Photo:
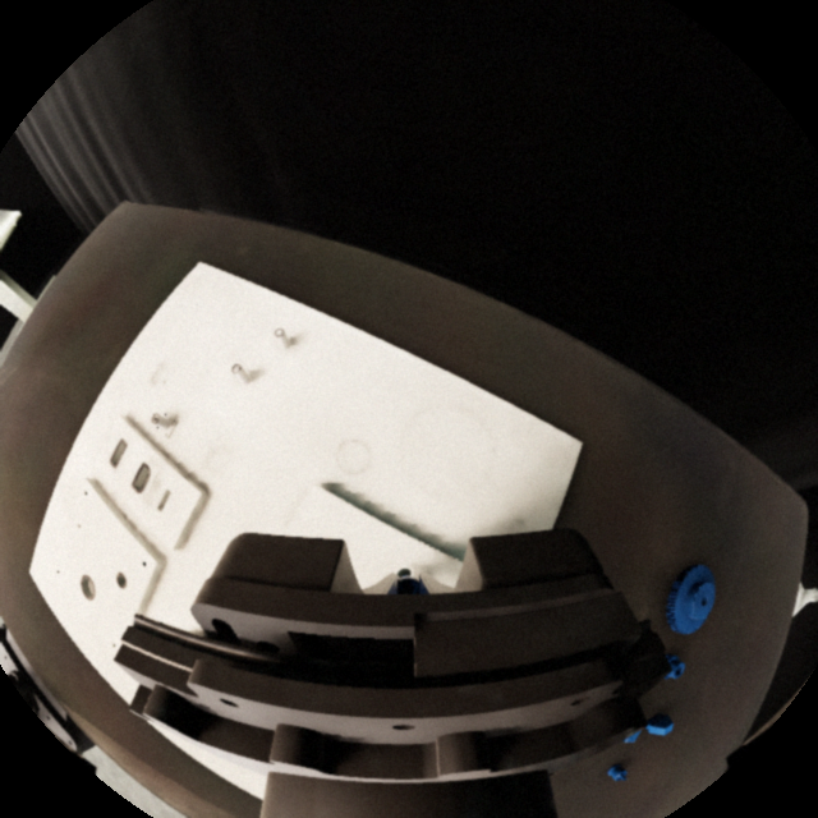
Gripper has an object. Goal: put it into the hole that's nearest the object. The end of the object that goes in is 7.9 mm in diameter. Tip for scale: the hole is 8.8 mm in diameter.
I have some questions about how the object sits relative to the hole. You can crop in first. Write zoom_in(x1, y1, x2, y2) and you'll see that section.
zoom_in(350, 520, 480, 650)
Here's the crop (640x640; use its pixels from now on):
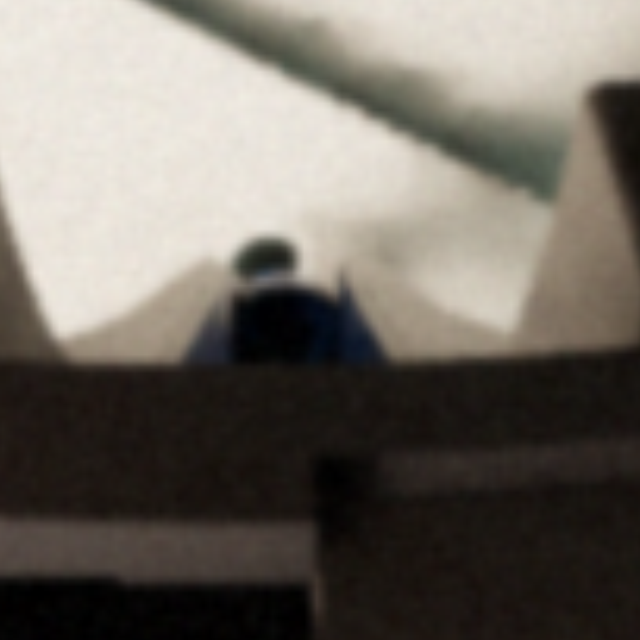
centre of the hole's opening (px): x=268, y=273
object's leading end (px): x=276, y=300
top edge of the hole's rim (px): x=268, y=237
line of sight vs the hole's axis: 9°
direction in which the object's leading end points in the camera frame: [-0.04, 0.35, 0.94]

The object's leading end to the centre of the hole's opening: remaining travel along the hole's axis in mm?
Hard to tell from nearly end-on: probably 4 to 25 mm. A look from the side would help.
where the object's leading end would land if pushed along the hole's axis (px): x=273, y=285
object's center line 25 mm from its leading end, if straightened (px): x=287, y=343

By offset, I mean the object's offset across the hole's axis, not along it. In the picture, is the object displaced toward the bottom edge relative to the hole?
Yes

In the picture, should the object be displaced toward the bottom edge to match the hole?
No

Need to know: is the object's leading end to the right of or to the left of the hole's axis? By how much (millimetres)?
right, 0.5 mm
